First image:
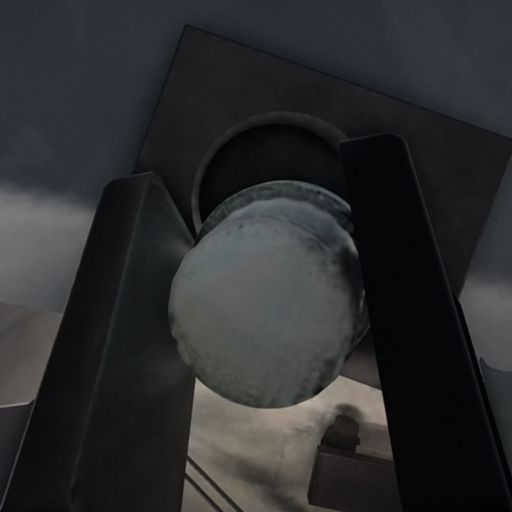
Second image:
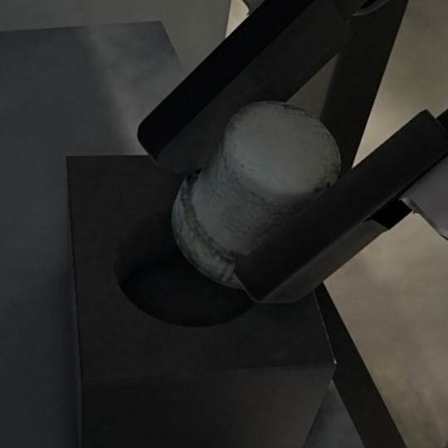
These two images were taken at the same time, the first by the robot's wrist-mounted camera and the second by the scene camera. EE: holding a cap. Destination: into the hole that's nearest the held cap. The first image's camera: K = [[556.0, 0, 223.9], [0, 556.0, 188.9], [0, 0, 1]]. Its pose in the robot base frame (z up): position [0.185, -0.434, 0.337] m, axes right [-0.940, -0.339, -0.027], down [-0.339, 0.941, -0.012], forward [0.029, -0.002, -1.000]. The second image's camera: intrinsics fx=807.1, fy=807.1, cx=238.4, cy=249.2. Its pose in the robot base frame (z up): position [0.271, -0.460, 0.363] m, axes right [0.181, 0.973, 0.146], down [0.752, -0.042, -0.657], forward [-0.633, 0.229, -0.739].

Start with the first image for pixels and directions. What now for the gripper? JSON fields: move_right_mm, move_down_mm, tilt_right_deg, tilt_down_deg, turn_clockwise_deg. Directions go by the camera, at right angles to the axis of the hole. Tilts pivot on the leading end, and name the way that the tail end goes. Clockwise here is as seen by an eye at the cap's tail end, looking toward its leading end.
{"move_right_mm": -0.1, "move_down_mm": -9.3, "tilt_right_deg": 12, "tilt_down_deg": -4, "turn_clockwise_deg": 0}
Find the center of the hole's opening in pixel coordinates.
(283, 202)
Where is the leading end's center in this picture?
(287, 268)
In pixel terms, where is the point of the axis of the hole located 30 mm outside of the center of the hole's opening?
(307, 206)
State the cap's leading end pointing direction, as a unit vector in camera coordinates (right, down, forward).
[0.23, -0.06, 0.97]
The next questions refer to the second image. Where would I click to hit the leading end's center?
(238, 229)
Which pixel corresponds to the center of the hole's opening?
(191, 264)
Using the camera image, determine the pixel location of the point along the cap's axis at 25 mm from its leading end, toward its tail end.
(286, 144)
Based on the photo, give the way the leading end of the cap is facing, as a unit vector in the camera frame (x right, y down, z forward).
[-0.30, 0.52, 0.80]
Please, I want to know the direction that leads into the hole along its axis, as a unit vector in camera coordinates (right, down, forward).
[-0.15, 0.66, 0.74]
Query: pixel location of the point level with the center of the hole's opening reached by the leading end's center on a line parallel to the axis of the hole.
(234, 248)
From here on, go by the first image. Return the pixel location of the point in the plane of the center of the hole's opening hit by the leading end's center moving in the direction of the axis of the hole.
(284, 264)
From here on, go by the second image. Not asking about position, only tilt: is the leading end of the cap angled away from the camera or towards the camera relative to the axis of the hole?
away
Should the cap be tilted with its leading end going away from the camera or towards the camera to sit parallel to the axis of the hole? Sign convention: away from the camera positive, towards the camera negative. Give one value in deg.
-7
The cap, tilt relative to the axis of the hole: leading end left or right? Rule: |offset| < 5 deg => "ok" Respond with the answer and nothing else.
left
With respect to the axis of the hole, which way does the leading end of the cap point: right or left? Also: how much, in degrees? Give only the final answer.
left, 10 deg
